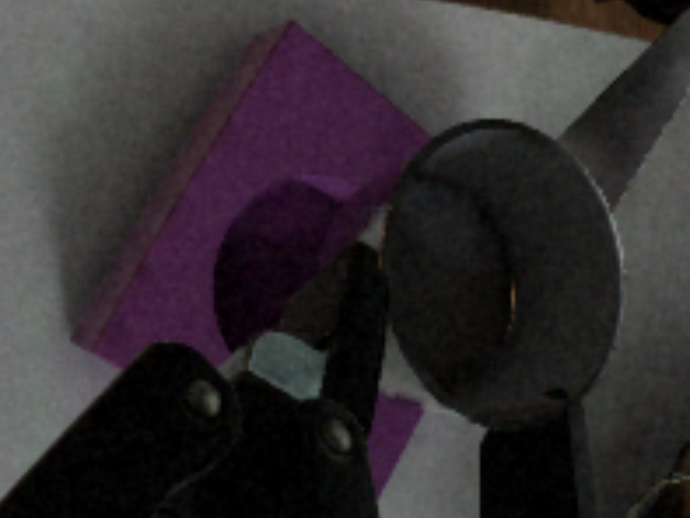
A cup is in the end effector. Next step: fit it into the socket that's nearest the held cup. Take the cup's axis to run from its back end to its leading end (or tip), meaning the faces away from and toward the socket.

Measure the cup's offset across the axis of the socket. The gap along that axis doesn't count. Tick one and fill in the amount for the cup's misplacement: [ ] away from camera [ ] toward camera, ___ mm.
Away from camera, 4.1 mm
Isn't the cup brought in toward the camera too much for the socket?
No
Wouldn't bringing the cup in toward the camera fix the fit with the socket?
Yes
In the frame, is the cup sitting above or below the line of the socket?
Above
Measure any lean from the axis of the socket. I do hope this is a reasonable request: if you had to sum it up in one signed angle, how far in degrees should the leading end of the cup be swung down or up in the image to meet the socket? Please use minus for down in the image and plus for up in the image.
+8.7°
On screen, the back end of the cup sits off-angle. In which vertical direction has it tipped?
Up
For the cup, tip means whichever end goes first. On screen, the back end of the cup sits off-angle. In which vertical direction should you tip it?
Down
